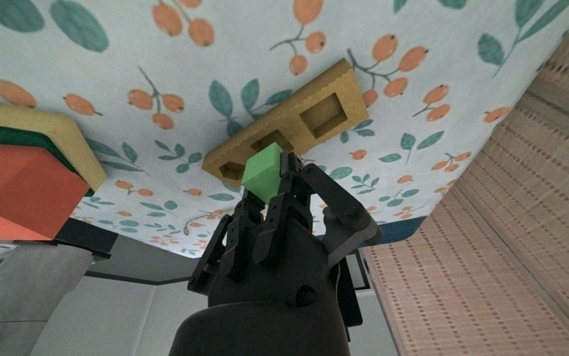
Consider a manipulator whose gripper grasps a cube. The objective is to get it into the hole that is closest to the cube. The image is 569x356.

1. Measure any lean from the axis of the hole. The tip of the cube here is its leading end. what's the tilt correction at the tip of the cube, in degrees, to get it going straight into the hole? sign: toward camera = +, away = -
+12°

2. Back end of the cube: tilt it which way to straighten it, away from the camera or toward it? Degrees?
Away from the camera, 12°

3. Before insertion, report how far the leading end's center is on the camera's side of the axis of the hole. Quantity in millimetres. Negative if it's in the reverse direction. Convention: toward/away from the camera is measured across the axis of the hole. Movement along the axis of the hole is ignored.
+2.8

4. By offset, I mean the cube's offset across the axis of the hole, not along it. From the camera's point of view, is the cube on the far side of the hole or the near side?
The near side
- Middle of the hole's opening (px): [273, 148]
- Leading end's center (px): [272, 163]
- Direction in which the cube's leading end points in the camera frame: [-0.01, -0.64, 0.77]
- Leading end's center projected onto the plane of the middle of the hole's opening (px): [271, 146]
